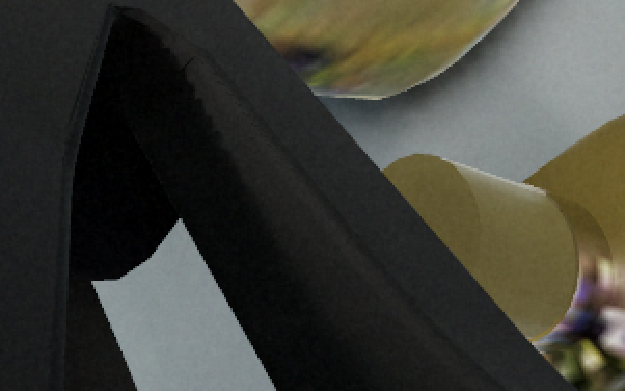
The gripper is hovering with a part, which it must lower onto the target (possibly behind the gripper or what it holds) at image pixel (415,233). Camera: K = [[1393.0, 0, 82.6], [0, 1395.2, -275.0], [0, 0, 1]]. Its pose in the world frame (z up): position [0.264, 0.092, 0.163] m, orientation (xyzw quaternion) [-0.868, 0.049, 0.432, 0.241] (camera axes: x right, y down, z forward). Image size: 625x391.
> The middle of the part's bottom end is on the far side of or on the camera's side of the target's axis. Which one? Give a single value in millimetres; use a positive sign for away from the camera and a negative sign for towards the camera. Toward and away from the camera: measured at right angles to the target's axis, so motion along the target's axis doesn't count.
-4.0
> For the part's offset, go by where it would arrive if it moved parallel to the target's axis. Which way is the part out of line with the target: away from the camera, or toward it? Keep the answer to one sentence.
It is out of line toward the camera.
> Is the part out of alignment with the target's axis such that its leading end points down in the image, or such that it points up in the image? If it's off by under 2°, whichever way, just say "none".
Down
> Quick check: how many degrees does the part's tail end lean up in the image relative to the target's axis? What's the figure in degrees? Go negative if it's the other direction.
6
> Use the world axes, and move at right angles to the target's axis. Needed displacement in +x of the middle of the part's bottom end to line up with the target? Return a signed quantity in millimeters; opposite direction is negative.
-3.8
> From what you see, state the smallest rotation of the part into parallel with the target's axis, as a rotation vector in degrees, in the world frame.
[8, 6, 0]
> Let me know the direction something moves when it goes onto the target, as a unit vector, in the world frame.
[0.00, 0.00, -1.00]
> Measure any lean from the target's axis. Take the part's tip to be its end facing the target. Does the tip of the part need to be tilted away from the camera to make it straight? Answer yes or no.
yes
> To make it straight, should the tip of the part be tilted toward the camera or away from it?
The tip should be tilted 8° away from the camera.
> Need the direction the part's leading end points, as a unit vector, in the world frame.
[0.10, -0.13, -0.99]
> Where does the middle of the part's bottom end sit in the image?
(138, 154)
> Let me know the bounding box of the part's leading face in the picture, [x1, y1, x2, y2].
[65, 34, 218, 283]
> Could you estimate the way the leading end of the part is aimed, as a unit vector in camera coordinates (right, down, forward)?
[0.81, 0.46, 0.37]
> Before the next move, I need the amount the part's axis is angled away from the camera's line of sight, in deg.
59°
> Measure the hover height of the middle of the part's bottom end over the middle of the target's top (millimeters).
30.2 mm
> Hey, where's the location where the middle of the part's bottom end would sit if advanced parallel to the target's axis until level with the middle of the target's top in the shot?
(458, 248)
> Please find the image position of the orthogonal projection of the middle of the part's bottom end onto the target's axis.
(100, 141)
